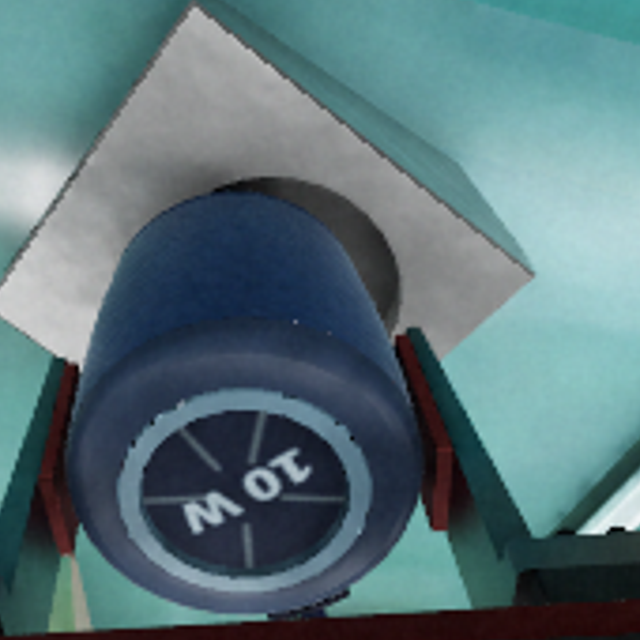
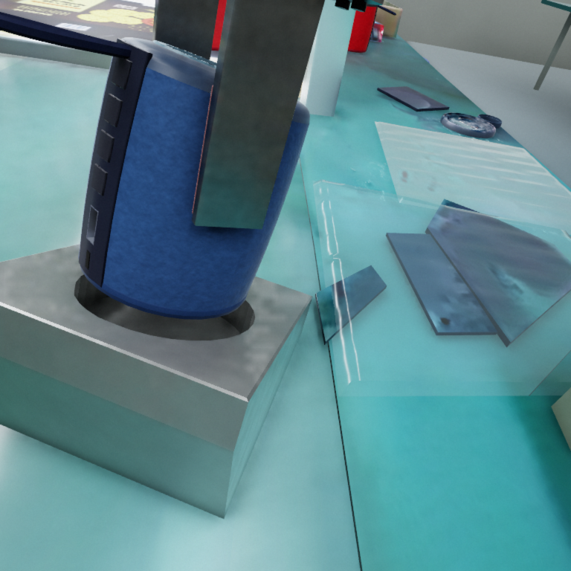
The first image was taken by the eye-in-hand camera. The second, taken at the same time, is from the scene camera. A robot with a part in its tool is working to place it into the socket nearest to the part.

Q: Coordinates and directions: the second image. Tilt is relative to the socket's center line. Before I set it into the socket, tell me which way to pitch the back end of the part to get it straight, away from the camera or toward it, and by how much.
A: Away from the camera by 7.6°

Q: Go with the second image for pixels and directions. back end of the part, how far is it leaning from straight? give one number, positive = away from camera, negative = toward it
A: -7.6°

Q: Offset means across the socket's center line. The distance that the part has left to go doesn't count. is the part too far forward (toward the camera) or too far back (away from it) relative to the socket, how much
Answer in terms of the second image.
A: too far back, 11 mm

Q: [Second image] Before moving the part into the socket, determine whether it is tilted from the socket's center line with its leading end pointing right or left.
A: left
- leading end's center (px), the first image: (233, 307)
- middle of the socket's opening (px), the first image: (272, 298)
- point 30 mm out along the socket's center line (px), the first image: (264, 346)
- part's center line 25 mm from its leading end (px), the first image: (235, 347)
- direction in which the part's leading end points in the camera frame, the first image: [0.04, -0.44, 0.90]
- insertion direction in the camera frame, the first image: [0.18, -0.45, 0.87]
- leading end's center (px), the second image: (167, 273)
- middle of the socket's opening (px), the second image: (169, 297)
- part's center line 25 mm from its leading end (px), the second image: (180, 223)
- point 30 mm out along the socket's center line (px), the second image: (183, 232)
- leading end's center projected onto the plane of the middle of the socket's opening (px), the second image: (164, 287)
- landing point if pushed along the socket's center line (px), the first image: (235, 298)
